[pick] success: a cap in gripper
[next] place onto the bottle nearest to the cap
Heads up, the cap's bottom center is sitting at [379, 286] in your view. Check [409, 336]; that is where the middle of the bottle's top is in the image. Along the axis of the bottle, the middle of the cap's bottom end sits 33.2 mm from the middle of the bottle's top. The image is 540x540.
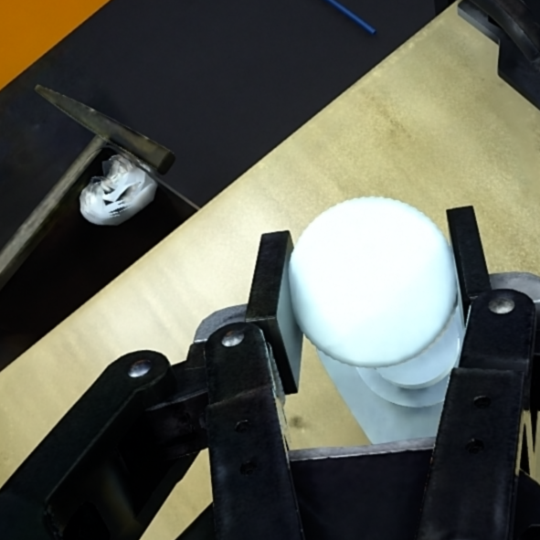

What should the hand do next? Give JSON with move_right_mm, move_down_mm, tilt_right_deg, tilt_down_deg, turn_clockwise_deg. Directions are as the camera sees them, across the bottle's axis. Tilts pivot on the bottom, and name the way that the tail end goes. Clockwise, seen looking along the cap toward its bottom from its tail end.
{"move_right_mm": 4.5, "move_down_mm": 7.4, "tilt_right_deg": -1, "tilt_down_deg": -11, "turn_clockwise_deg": 0}
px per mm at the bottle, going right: 3.4
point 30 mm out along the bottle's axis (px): [399, 316]
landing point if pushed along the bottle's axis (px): [393, 312]
